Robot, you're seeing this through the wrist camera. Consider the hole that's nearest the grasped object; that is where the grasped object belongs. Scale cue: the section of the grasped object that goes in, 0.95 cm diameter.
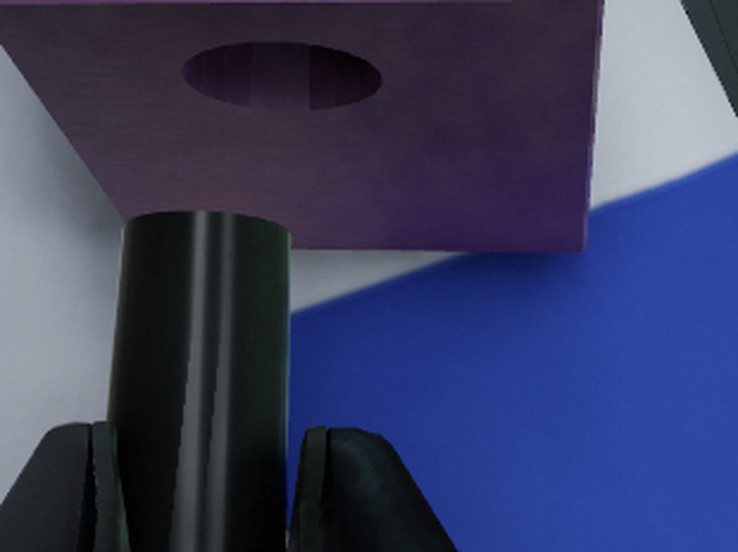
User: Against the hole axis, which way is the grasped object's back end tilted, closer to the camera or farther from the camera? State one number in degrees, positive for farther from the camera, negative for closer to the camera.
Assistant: 1.9

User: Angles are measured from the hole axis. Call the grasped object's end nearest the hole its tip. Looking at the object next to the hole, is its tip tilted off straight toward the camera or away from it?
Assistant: Its tip is tilted off toward the camera.

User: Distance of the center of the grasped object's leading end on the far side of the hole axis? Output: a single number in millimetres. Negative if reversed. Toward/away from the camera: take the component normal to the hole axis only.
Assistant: 0.3

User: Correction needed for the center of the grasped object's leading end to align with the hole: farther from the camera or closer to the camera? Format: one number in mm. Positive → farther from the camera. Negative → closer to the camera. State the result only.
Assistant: -0.3

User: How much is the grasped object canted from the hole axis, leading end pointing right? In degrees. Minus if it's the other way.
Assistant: -0.4

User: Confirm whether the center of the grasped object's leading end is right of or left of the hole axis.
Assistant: Left

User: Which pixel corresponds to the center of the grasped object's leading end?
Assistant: (206,231)

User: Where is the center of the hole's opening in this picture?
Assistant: (281,77)

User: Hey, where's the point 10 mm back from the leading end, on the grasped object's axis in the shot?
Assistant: (196,424)

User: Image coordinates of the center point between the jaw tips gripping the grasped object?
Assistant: (197,539)

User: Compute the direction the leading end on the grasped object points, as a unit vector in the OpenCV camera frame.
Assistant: [0.05, -0.91, 0.41]

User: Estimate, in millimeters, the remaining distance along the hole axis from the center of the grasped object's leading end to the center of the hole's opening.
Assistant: 8.8 mm

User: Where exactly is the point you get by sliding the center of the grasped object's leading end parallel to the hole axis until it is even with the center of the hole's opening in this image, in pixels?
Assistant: (215,76)
